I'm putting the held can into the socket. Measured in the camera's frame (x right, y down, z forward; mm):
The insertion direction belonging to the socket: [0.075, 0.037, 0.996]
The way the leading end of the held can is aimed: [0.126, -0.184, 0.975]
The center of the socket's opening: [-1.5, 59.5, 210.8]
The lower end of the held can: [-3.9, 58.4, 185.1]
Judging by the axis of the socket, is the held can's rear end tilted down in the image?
yes

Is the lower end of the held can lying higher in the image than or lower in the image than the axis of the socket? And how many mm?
0.1 mm higher

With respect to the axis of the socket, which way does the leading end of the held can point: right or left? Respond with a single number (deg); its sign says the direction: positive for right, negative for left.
3

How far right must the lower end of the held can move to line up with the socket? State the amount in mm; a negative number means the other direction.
0.4
